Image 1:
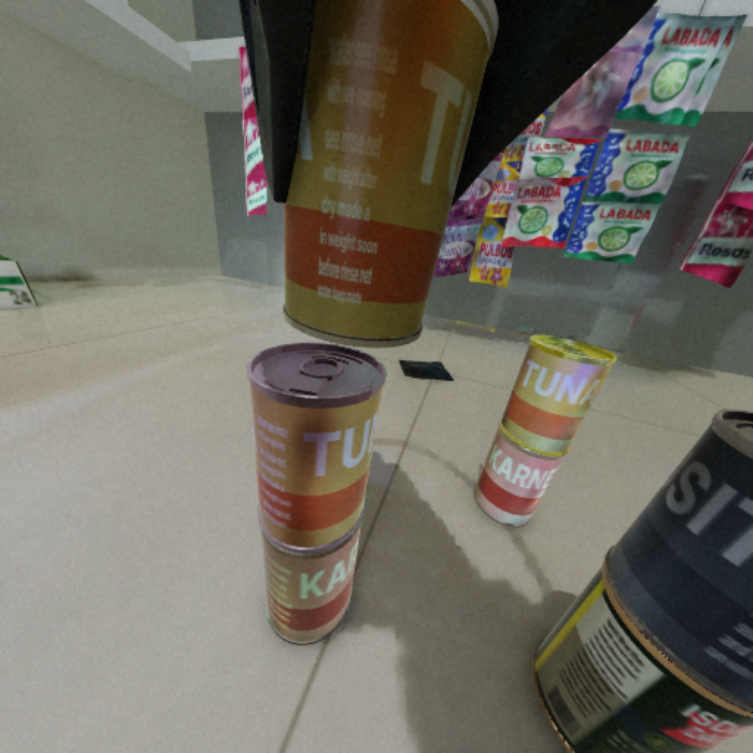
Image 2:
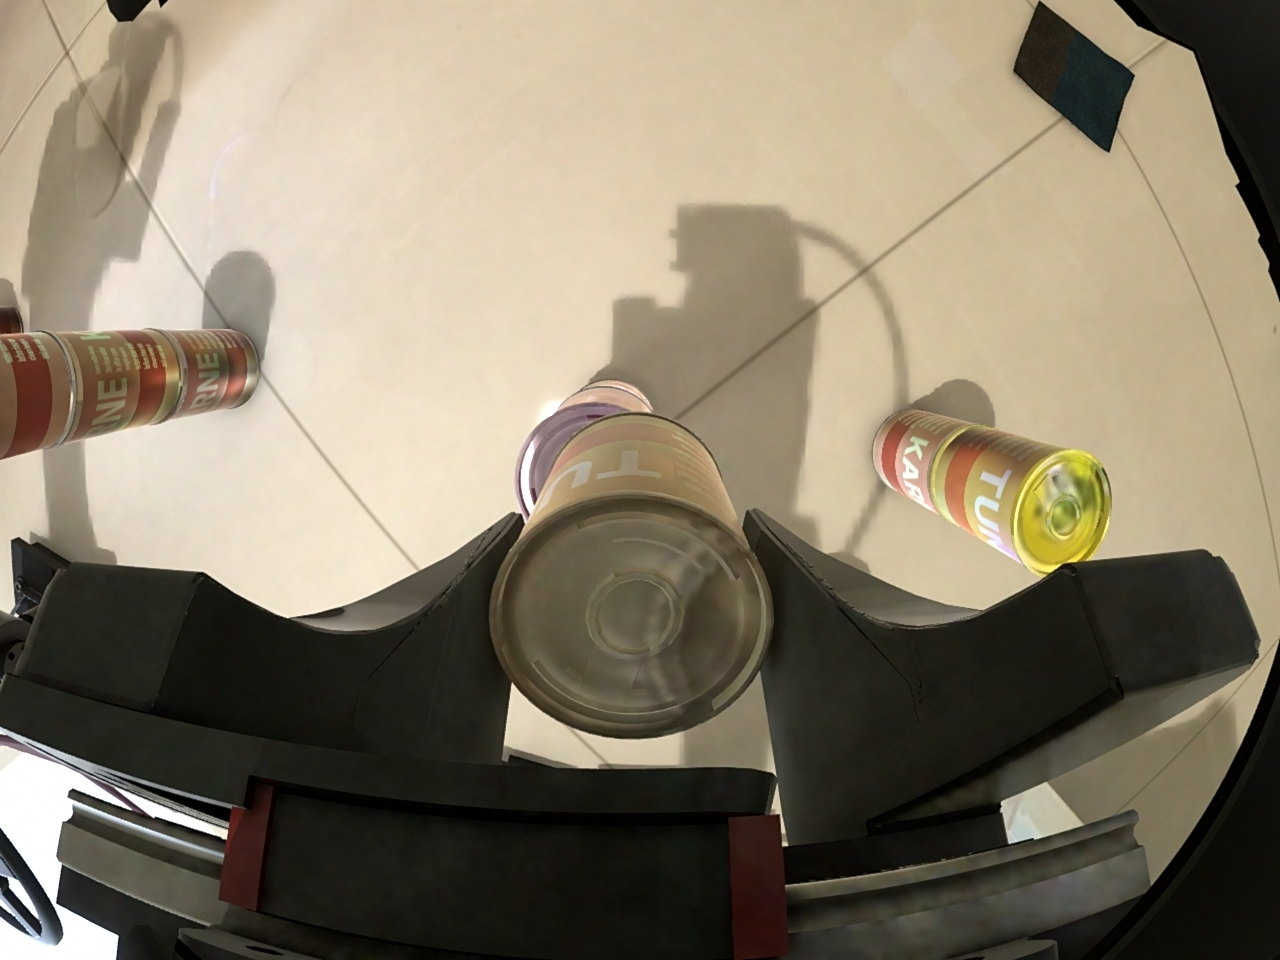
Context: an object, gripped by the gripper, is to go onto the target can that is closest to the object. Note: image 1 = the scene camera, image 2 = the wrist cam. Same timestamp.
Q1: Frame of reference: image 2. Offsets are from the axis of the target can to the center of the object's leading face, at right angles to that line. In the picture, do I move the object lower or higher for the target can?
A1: Move it higher in the picture.

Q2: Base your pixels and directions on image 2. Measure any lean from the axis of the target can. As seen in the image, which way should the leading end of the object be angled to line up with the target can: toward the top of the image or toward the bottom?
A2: bottom

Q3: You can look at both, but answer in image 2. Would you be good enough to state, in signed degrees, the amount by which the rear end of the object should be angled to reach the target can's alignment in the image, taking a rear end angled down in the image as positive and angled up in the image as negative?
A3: -5°

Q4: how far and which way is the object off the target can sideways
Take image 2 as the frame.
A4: 13 mm right

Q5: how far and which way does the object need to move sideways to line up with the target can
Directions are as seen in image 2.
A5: 13 mm left
